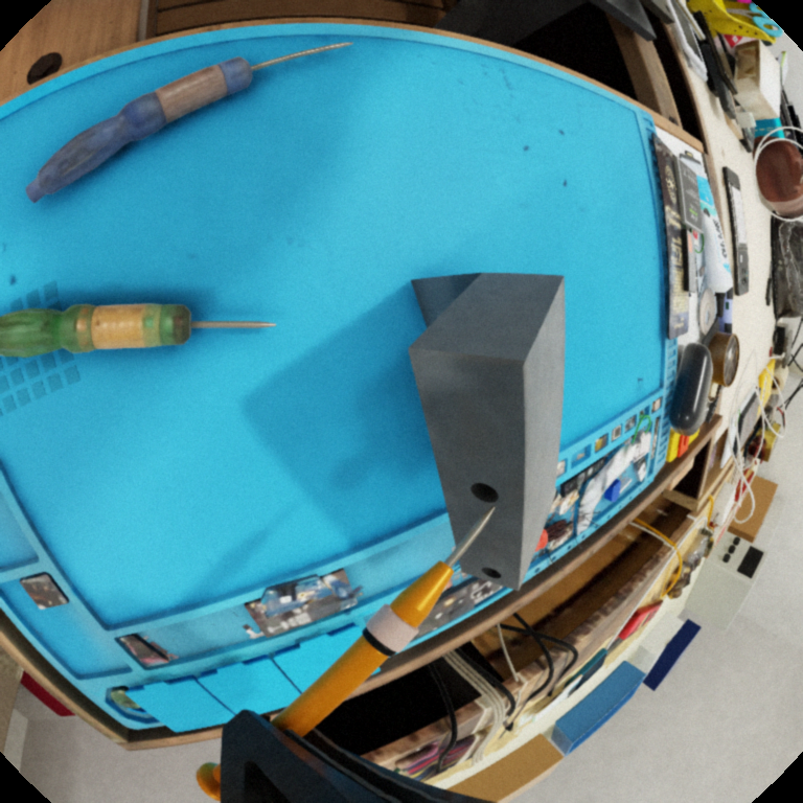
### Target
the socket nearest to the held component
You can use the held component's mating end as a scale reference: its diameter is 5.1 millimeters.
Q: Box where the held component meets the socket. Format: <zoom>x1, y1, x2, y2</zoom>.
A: <zoom>400, 460, 550, 610</zoom>
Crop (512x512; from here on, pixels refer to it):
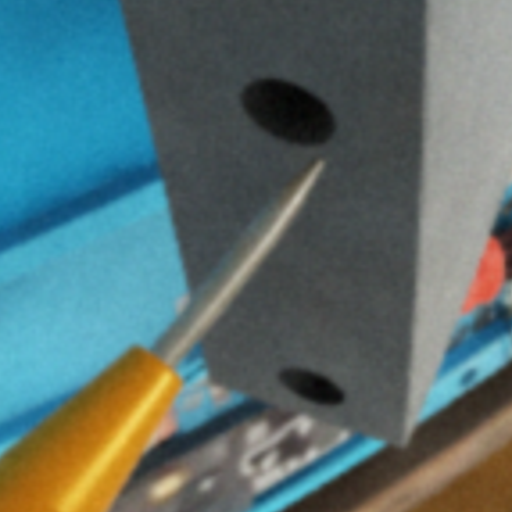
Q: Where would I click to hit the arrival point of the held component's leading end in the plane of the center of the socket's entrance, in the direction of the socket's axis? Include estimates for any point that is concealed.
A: x=328, y=140
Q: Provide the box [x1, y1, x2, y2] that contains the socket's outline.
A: [241, 78, 335, 145]
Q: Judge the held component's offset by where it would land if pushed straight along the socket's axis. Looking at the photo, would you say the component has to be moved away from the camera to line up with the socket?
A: No
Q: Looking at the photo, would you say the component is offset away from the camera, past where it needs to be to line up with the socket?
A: Yes
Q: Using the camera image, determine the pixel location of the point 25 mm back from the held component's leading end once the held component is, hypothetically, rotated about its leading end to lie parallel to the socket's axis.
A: x=161, y=465
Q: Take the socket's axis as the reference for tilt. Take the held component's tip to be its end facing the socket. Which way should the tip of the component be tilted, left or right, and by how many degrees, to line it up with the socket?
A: Left, 11 degrees
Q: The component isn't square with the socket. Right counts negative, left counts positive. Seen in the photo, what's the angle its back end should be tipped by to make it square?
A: -11°
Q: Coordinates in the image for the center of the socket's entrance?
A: x=287, y=113
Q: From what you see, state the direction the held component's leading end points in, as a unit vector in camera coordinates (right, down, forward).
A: [0.65, -0.70, 0.31]
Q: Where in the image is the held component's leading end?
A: x=319, y=159
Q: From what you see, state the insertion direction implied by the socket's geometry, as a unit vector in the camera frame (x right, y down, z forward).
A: [0.50, -0.61, 0.61]
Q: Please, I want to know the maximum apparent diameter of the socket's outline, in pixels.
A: 101 px
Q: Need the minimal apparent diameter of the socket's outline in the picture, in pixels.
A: 56 px
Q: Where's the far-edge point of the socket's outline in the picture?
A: x=276, y=137
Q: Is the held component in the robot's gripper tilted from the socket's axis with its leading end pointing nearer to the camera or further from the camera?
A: Nearer
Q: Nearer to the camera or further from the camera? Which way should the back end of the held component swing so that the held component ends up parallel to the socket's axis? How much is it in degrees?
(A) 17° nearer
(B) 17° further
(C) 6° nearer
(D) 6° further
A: A
